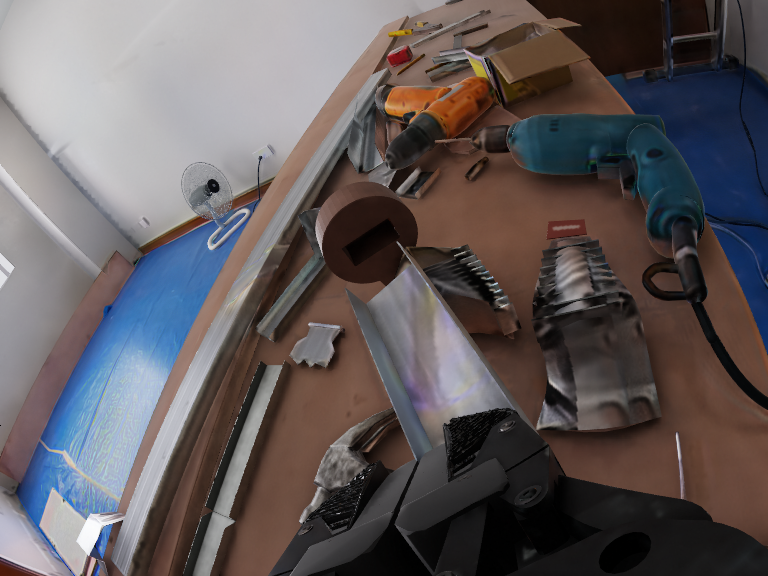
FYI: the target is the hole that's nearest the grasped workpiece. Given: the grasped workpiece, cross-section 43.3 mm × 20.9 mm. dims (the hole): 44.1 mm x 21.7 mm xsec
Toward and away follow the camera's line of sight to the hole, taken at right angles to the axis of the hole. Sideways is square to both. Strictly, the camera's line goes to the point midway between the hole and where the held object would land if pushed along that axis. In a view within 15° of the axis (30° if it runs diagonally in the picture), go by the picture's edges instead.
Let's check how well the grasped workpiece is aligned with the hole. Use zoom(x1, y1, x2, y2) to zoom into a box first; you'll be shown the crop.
zoom(130, 120, 530, 520)
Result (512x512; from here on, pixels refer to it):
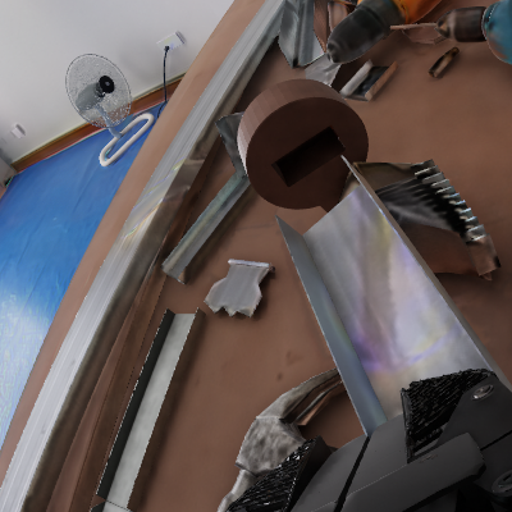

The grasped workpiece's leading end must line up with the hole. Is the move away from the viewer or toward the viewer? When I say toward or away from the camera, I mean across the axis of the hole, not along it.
Away

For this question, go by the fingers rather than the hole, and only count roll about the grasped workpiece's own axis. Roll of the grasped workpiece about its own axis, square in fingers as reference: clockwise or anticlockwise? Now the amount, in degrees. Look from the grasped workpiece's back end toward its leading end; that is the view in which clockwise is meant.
Anticlockwise, 11.6°

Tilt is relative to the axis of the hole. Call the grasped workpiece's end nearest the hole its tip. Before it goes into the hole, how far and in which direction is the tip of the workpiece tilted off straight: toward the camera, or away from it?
2.0° away from the camera

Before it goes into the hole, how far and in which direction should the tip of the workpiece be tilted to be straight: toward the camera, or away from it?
2.0° toward the camera

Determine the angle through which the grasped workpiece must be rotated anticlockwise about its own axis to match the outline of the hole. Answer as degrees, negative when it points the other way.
-9.9

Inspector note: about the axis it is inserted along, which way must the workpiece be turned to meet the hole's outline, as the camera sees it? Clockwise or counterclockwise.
clockwise
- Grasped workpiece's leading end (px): [320, 197]
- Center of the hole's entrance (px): [309, 156]
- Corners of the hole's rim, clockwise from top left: [270, 164], [331, 124], [346, 149], [288, 187]
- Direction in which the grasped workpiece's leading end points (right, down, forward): [-0.30, -0.54, 0.79]
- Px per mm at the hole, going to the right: 1.6
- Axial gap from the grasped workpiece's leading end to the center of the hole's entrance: 68 mm
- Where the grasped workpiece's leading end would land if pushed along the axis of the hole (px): [286, 135]
